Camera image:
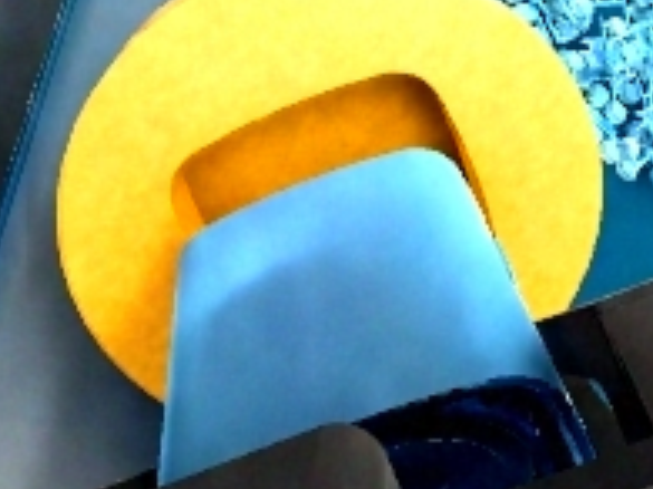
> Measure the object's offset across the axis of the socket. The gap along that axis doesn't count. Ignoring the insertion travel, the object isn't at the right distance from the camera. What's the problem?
It's too far from the camera.
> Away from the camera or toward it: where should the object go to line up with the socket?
Toward it
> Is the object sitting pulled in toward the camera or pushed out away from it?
Pushed out away from the camera, 9.9 mm.
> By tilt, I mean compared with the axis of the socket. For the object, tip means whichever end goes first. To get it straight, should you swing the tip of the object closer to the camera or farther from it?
farther
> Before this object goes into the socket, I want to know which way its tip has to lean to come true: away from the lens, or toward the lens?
Away from the lens
